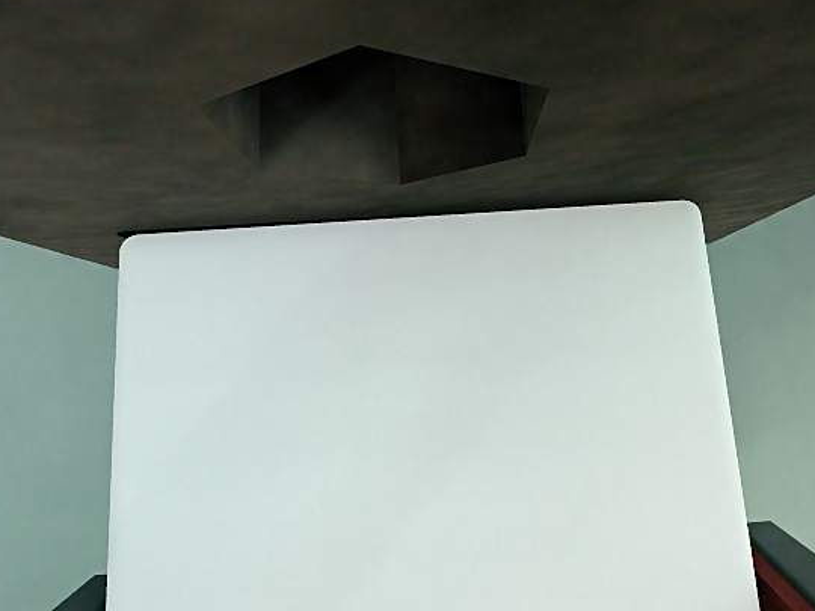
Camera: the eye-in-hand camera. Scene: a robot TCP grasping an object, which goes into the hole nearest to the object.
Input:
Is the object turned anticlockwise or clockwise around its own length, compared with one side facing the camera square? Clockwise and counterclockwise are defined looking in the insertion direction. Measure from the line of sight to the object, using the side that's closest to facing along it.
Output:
Anticlockwise

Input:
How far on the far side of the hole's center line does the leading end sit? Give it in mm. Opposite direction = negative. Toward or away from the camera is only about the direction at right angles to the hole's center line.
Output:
-3

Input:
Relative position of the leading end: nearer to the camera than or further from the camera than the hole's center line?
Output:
Nearer

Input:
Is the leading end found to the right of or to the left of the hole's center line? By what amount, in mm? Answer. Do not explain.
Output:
1 mm right

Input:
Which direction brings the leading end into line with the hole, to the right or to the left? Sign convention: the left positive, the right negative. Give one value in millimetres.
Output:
1
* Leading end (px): (419, 236)
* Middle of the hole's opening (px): (415, 237)
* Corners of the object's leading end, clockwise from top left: (113, 232), (703, 195), (639, 239), (202, 268)
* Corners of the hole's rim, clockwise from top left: (108, 232), (698, 198), (633, 241), (201, 267)
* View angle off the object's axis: 77.6°
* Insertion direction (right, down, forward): [-0.07, -0.98, 0.18]
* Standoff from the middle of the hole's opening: 0 mm
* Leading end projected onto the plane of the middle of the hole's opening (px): (419, 232)
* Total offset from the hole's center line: 3 mm
